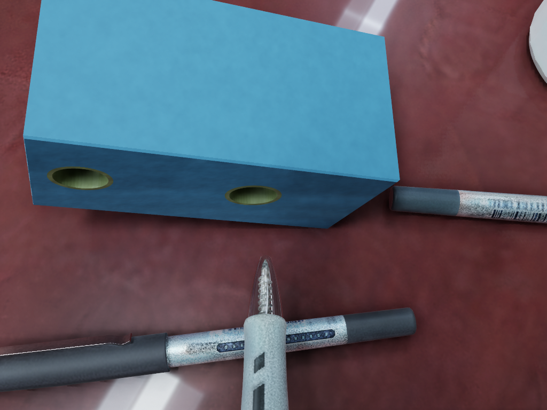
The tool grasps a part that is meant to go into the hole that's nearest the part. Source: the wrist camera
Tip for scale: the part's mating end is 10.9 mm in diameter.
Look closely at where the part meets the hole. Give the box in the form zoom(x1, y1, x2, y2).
zoom(180, 110, 460, 390)
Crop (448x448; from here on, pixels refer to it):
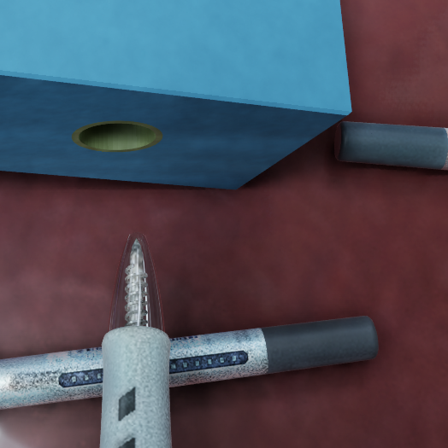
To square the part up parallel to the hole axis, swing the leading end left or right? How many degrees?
Left, 1 degree
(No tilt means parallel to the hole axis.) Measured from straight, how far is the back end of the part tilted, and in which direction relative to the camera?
10°, toward the camera
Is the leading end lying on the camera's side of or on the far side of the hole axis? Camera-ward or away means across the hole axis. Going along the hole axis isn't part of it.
Camera's side
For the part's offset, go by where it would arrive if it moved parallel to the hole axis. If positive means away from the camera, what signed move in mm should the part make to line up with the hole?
+6 mm
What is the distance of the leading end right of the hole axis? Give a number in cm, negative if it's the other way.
+0.3
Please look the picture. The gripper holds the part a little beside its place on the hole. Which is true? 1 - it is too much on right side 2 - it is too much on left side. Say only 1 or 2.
1
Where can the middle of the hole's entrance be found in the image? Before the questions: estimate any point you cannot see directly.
(117,137)
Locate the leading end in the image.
(136,234)
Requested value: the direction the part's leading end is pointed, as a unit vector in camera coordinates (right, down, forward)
[-0.01, -0.88, 0.48]
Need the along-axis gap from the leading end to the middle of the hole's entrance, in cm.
1.9 cm
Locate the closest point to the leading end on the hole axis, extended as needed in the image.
(118,243)
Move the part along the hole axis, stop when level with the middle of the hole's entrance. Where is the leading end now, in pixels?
(134,125)
